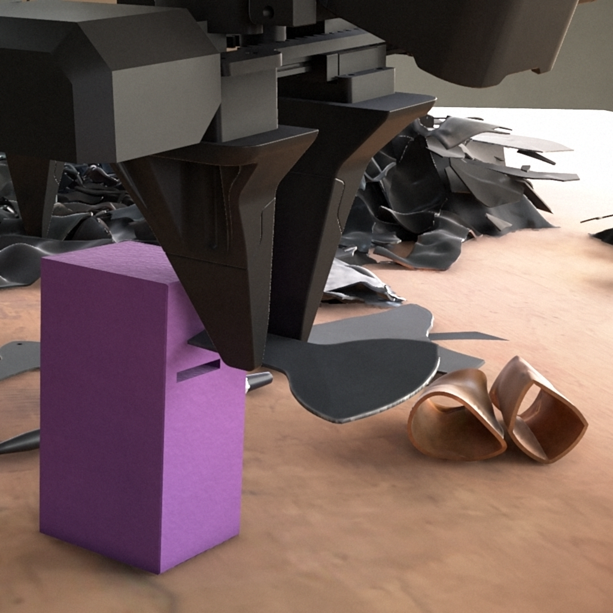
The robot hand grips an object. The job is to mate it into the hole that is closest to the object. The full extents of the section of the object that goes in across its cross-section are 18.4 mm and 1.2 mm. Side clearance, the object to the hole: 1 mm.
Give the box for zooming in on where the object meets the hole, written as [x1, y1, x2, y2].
[120, 220, 380, 480]
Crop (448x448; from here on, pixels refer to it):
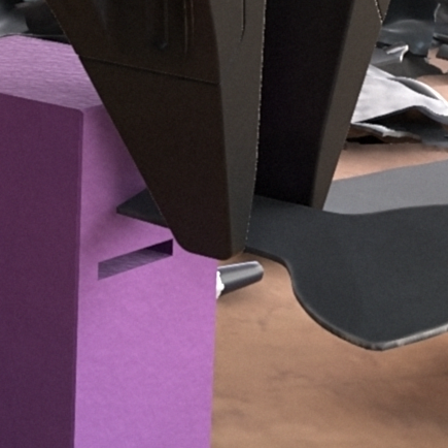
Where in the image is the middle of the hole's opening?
(136, 259)
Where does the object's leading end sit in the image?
(142, 193)
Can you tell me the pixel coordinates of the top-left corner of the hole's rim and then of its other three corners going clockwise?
(98, 262), (173, 238), (172, 255), (97, 280)
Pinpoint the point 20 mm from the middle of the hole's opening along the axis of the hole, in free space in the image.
(232, 283)
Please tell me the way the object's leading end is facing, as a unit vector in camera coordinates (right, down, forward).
[-0.81, -0.19, 0.56]
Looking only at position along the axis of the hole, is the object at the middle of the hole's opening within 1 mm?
Yes
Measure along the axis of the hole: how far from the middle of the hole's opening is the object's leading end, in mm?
1 mm
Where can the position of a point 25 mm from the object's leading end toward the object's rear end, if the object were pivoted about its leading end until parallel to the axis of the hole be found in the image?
(264, 221)
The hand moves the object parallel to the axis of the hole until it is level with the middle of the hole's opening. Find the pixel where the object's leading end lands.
(138, 192)
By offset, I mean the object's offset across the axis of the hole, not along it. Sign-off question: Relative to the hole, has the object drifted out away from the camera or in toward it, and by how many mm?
In toward the camera, 4 mm
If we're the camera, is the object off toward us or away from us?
toward us
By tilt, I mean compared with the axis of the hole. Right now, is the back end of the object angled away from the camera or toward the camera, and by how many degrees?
Toward the camera, 2 degrees
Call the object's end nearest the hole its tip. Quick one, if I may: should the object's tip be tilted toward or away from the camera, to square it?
Toward
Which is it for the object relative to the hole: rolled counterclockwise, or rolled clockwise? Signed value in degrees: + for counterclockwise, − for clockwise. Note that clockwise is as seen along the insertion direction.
13
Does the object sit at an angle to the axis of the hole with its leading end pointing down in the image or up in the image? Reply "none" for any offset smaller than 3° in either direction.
none
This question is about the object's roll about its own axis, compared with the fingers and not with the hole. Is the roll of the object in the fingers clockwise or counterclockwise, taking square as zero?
Counterclockwise
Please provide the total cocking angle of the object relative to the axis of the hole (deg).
2
